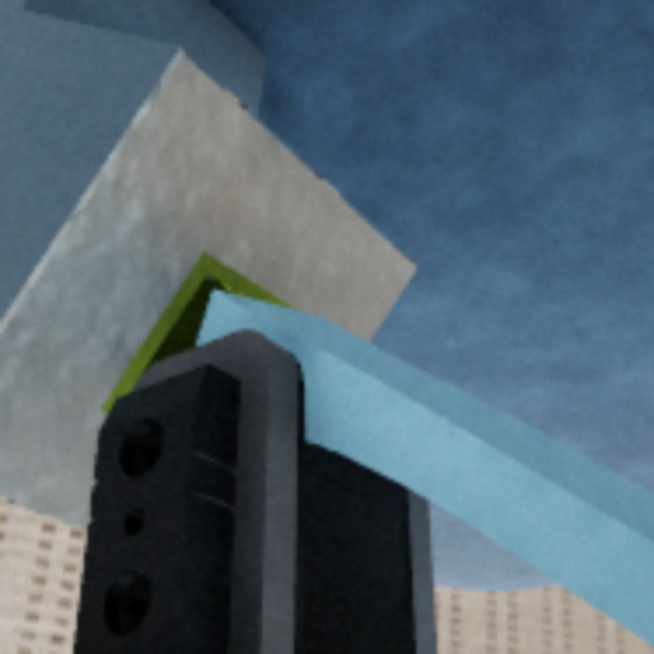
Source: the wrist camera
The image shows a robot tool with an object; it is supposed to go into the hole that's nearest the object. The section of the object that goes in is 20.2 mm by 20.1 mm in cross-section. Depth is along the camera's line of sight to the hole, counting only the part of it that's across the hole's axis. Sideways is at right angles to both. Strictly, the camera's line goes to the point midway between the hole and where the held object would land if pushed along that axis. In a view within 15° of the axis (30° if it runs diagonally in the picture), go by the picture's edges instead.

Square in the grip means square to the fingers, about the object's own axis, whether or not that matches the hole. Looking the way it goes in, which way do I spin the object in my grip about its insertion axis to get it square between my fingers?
Clockwise
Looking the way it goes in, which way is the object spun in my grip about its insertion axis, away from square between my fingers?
Counterclockwise
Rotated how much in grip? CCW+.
+11°
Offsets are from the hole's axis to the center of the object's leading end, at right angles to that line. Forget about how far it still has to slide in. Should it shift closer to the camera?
No
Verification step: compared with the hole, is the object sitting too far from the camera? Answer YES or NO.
NO
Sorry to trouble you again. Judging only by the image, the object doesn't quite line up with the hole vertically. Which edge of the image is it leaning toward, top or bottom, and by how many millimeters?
Top, 2 mm
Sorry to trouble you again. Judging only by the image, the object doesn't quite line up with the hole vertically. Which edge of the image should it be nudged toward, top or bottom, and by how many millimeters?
Bottom, 2 mm
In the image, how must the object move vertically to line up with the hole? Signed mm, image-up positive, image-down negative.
-2 mm
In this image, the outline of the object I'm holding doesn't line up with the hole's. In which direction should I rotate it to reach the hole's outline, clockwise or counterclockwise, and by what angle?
Clockwise, 14°.
